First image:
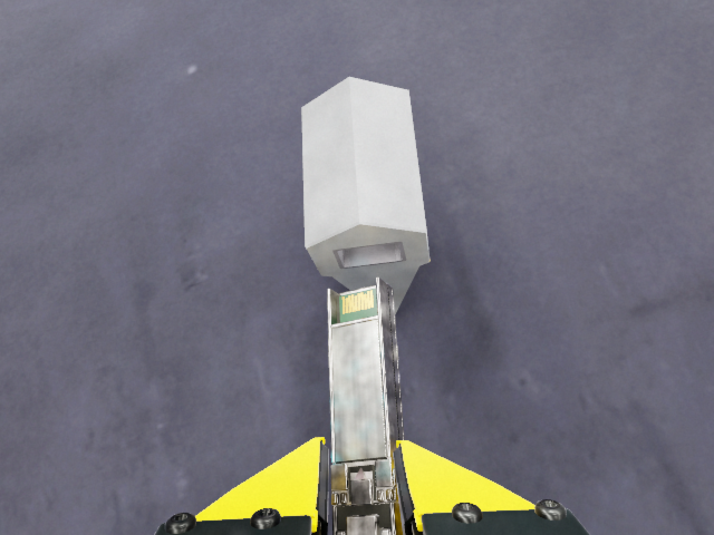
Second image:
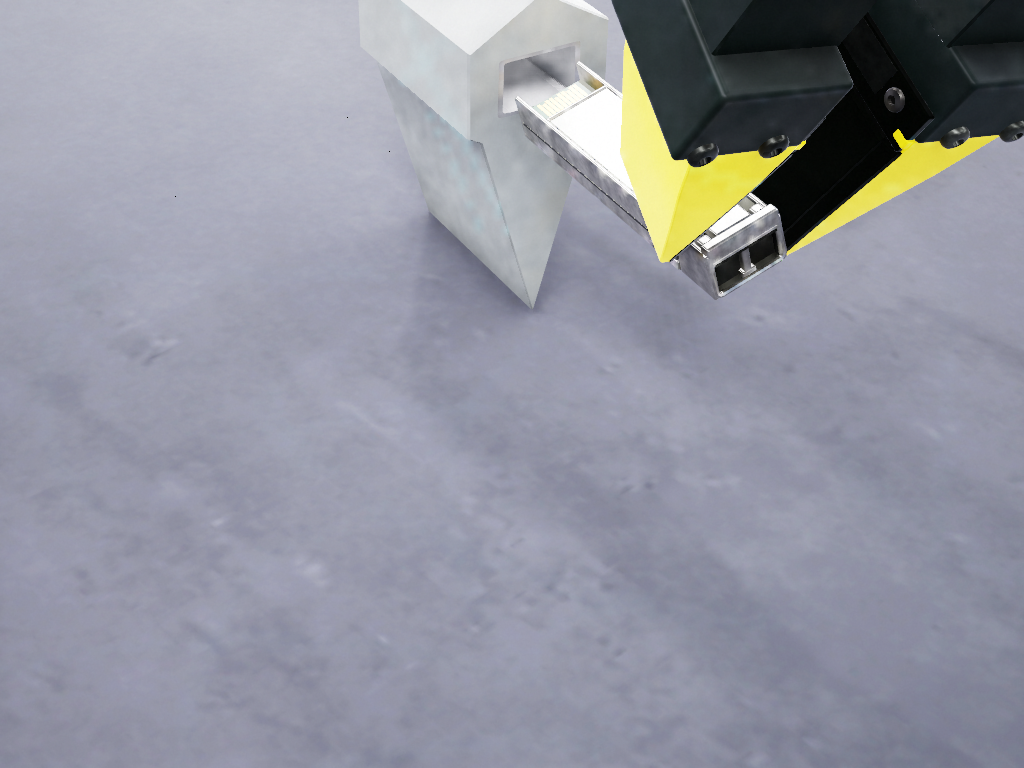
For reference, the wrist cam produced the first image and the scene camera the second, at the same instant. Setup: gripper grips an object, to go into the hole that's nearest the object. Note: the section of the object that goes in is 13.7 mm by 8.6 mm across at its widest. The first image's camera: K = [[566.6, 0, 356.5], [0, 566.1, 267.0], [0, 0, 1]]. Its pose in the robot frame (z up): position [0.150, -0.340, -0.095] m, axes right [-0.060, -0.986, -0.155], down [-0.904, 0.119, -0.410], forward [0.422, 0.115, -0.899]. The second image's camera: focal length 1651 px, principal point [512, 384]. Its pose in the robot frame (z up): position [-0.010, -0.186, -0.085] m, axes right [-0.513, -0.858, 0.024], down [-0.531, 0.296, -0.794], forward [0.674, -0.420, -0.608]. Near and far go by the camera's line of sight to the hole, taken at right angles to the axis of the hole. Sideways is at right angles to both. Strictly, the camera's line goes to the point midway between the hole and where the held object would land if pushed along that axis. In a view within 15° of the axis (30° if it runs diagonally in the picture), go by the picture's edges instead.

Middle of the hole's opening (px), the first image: [370, 255]
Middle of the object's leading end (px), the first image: [359, 285]
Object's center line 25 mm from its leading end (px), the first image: [365, 391]
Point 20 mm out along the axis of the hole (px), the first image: [376, 334]
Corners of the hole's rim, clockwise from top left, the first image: [336, 250], [398, 242], [402, 260], [344, 267]
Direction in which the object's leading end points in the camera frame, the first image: [-0.04, -0.91, 0.42]
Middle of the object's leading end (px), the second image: [550, 96]
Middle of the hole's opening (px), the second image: [539, 79]
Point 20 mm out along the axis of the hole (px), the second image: [602, 128]
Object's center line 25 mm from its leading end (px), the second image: [630, 162]
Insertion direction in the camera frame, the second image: [-0.51, -0.53, 0.67]
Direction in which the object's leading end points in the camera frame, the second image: [-0.50, -0.54, 0.68]
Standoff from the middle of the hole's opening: 8 mm
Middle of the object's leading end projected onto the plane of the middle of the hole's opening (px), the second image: [525, 77]
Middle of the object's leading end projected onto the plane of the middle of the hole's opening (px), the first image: [357, 255]

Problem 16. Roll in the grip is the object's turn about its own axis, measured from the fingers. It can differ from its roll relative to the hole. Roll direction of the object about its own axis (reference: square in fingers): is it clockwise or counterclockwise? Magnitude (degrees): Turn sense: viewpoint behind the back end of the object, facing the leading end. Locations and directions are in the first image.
26.9° counterclockwise

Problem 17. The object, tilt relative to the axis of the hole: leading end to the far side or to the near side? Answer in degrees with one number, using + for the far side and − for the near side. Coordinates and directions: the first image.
-0.3

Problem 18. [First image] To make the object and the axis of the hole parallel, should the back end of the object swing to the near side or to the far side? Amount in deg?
0.3° to the near side

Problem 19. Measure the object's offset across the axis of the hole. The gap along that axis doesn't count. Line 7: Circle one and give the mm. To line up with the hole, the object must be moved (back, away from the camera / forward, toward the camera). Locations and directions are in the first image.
Back, away from the camera, 1 mm

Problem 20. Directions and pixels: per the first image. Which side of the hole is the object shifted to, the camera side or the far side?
The camera side, 1 mm.

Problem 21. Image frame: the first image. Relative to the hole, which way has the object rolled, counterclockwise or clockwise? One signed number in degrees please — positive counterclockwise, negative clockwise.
16.7

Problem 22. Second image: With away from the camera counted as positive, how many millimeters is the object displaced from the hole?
-3 mm
